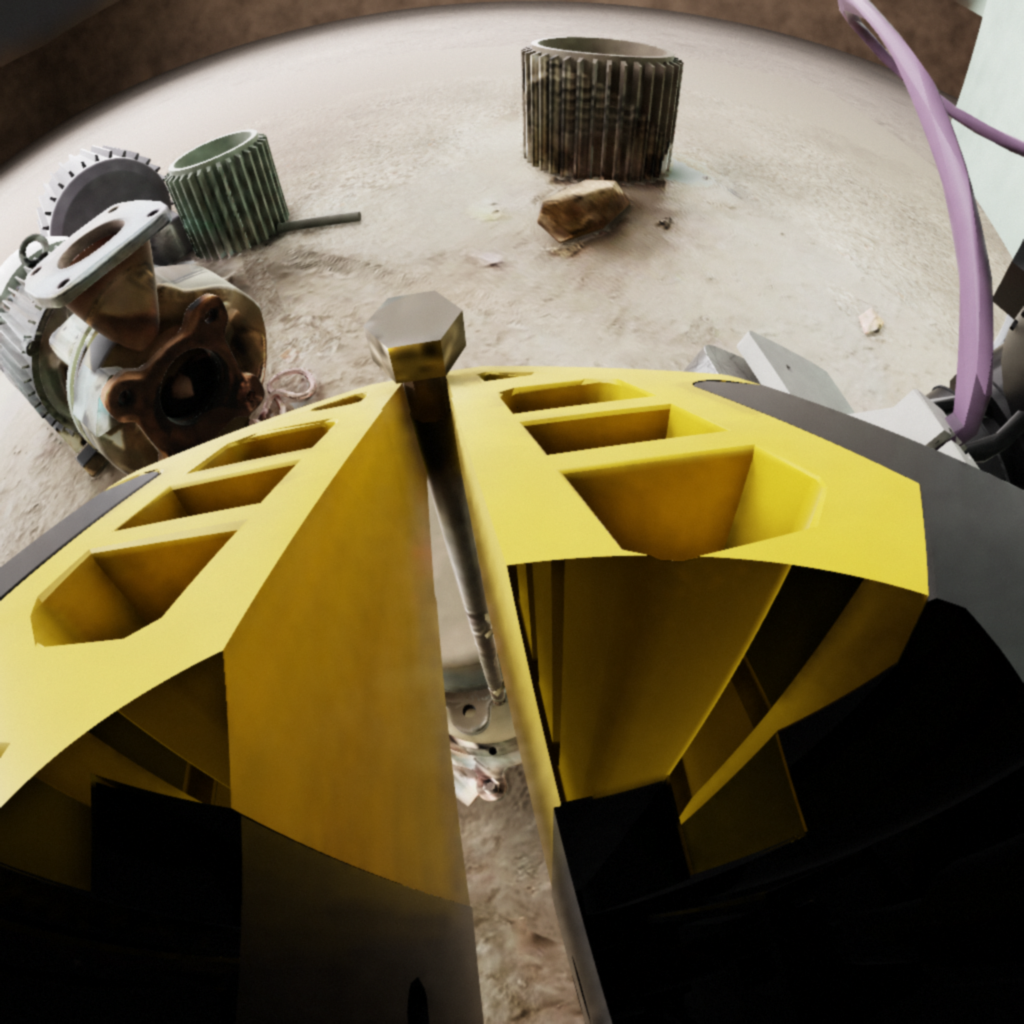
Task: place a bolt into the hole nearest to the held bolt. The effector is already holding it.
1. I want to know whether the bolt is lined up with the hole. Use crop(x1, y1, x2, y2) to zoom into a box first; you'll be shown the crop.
crop(430, 630, 570, 770)
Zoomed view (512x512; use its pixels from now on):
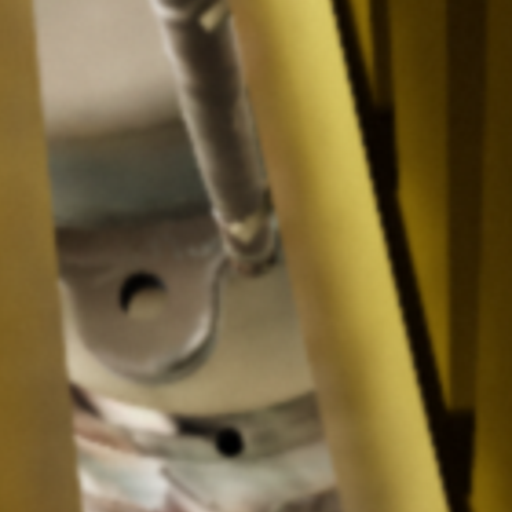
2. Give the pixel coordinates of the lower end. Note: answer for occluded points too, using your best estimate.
(253, 256)
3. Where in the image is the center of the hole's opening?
(143, 296)
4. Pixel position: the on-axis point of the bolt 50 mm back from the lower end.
(223, 141)
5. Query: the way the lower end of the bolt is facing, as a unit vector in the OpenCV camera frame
[0.03, 0.53, 0.85]
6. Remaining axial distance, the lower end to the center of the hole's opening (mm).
Unclear when looking along the axis: probably 0 to 19 mm. A side view would help.
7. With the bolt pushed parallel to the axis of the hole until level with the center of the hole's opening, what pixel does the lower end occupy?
(259, 279)
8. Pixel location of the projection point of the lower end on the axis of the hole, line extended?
(130, 274)
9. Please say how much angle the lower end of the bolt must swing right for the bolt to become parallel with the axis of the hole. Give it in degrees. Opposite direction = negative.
0
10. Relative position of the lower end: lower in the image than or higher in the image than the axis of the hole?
Higher
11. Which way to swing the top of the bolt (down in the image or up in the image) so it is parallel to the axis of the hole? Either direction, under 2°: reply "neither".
neither
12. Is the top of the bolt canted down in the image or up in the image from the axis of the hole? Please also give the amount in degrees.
Up, 1°
